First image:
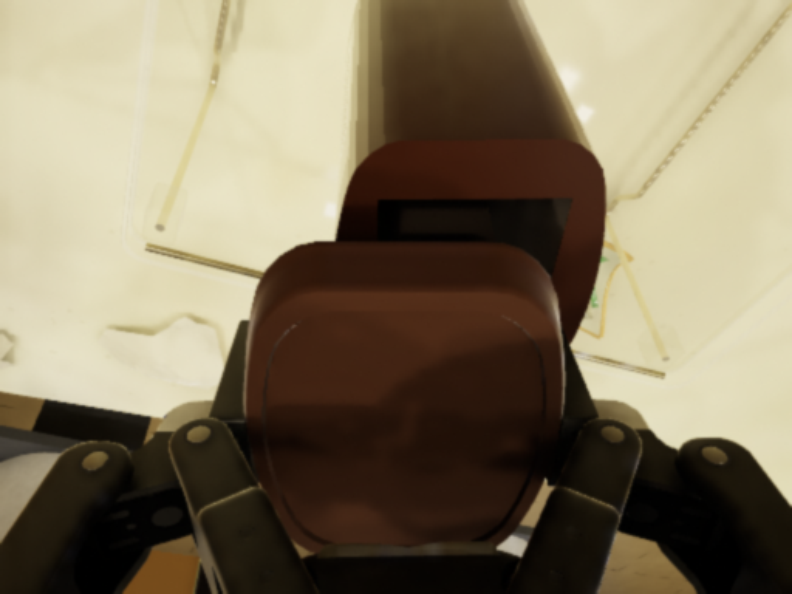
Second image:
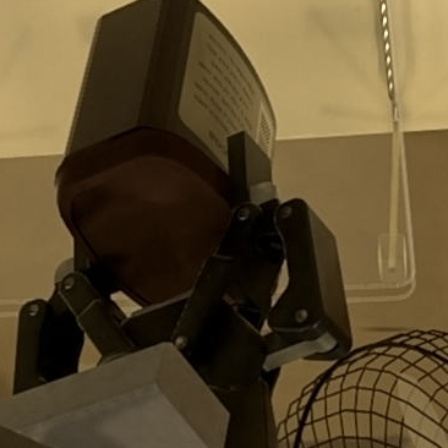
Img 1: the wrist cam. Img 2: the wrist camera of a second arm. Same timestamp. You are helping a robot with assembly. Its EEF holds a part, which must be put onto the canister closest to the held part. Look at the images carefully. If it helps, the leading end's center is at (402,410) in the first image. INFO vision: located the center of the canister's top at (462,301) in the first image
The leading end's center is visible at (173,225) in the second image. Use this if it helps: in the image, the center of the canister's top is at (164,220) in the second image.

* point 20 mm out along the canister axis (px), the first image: (471,363)

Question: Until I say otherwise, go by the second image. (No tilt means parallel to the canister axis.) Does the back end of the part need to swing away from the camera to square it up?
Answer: No

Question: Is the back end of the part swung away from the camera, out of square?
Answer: Yes

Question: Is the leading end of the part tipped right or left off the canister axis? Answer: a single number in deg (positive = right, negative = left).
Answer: -5

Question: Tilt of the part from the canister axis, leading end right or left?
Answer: left
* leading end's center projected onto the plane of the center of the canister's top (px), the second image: (179,187)

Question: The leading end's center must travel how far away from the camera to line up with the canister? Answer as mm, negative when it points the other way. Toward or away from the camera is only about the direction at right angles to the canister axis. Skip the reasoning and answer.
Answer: 19.9

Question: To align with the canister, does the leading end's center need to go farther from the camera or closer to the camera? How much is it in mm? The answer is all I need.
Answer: 19.9 mm farther
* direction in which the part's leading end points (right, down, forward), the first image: [-0.01, -0.64, 0.77]
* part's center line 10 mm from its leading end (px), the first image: (402,445)
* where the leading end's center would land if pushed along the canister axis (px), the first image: (398,335)

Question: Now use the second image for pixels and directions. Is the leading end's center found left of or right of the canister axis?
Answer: right
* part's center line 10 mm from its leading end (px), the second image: (172,243)

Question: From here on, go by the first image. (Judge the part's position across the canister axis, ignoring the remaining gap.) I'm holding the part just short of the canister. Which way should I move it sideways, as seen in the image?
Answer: Right.

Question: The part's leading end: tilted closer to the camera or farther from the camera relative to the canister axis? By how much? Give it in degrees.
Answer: 6° farther

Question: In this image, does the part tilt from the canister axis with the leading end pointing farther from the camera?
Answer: yes

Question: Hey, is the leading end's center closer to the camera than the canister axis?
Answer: no
